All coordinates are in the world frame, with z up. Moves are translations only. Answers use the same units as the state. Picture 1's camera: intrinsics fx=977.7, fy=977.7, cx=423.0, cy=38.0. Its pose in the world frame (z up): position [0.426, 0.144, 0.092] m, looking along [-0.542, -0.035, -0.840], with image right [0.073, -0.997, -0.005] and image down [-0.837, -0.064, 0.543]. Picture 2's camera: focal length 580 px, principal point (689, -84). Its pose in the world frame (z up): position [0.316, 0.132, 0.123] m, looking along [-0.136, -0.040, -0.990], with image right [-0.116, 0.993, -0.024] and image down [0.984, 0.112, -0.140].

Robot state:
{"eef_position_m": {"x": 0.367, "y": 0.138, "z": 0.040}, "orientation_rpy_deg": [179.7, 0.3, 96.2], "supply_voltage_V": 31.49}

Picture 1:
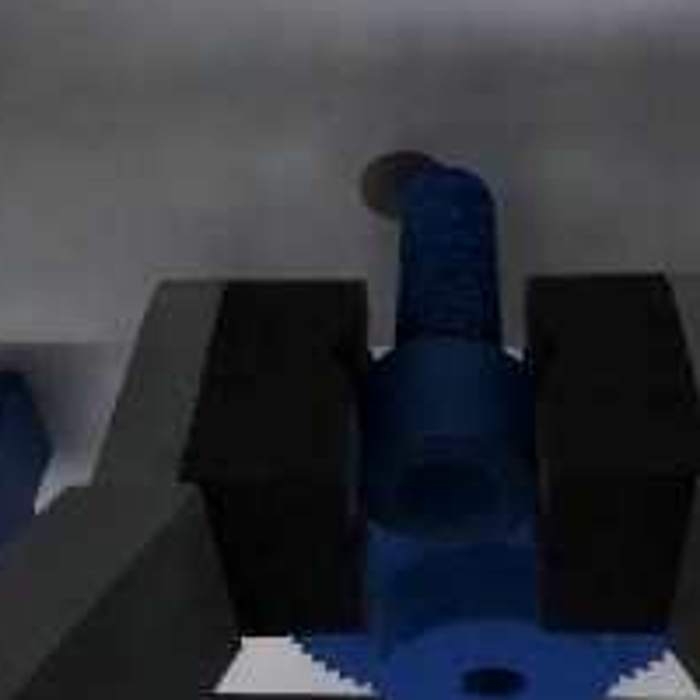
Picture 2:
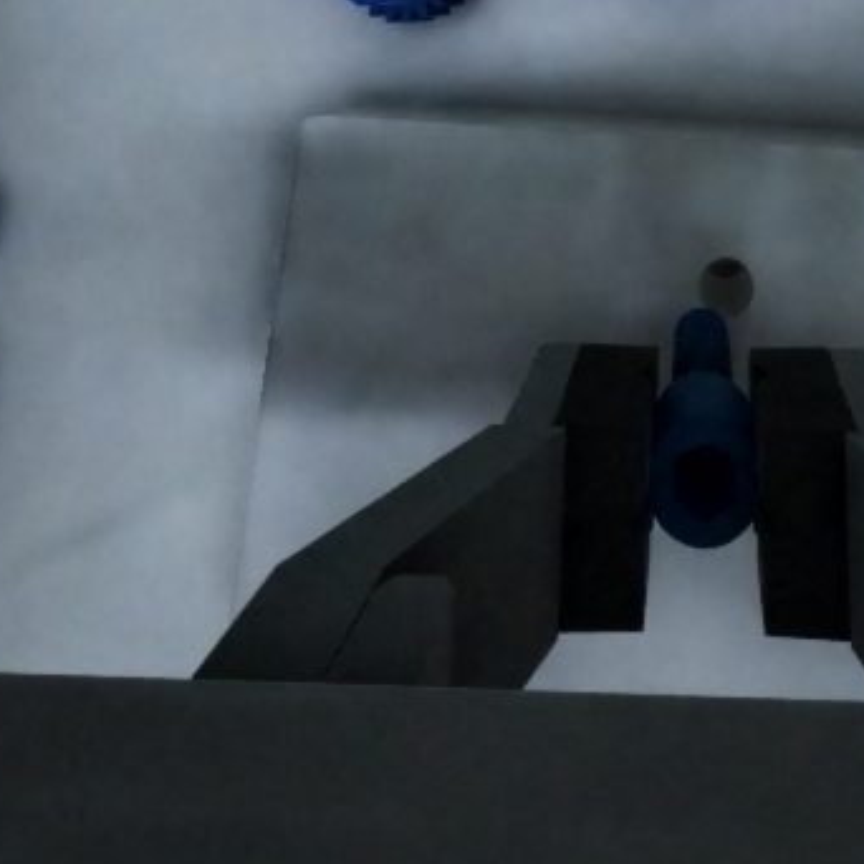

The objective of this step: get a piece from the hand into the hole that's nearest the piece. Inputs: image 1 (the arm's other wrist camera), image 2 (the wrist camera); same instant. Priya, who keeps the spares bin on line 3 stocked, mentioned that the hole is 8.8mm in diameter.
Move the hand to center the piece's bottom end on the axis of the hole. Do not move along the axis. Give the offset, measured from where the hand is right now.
{"x": -0.004, "y": 0.004, "z": 0.000}

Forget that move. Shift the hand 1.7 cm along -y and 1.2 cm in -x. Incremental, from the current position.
{"x": -0.012, "y": -0.017, "z": 0.000}

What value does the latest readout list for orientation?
[179.7, 0.3, 96.2]
